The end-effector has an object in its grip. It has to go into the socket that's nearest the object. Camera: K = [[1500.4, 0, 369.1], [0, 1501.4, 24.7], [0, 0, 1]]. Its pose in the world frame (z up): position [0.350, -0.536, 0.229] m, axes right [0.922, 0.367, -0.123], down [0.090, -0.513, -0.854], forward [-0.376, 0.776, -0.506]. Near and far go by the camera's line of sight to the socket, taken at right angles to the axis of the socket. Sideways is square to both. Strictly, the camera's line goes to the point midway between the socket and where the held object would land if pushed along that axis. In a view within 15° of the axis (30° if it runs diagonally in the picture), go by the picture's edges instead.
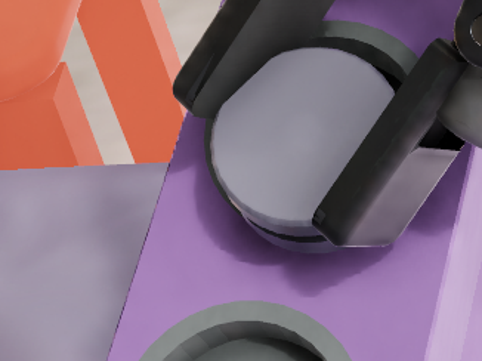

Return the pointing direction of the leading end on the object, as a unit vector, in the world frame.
[-0.13, 0.49, -0.86]
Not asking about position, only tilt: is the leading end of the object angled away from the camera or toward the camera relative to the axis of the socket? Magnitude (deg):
Away, 0.8°
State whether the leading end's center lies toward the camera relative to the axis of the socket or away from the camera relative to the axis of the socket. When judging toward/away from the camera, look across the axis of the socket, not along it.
Toward
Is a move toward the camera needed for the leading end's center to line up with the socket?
No
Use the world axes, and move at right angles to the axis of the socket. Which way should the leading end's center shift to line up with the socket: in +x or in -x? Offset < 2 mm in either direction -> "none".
-x
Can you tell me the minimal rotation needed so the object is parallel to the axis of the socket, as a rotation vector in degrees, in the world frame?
[-1, -1, 0]
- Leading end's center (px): [322, 167]
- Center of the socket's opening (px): [320, 125]
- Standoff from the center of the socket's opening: 2 mm
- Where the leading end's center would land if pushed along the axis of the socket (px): [324, 172]
